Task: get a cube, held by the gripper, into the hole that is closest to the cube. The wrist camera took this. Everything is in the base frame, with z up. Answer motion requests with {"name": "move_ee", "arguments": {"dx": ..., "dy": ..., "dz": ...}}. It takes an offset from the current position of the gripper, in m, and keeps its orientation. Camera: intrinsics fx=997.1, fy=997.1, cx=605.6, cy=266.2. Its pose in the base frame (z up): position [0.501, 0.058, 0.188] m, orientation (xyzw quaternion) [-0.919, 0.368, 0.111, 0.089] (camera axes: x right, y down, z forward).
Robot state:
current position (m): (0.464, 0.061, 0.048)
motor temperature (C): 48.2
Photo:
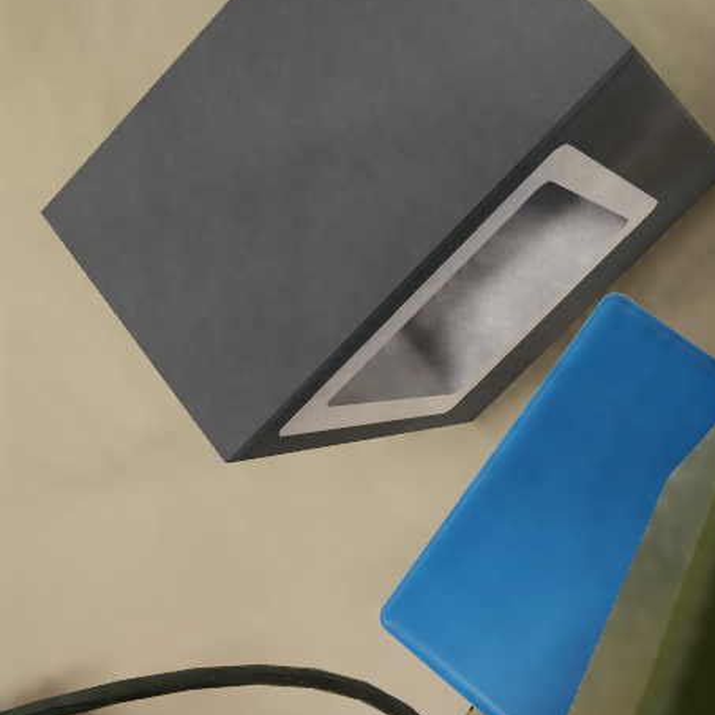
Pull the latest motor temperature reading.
48.2 C
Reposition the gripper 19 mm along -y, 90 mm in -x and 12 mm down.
{"name": "move_ee", "arguments": {"dx": -0.090, "dy": -0.019, "dz": -0.012}}
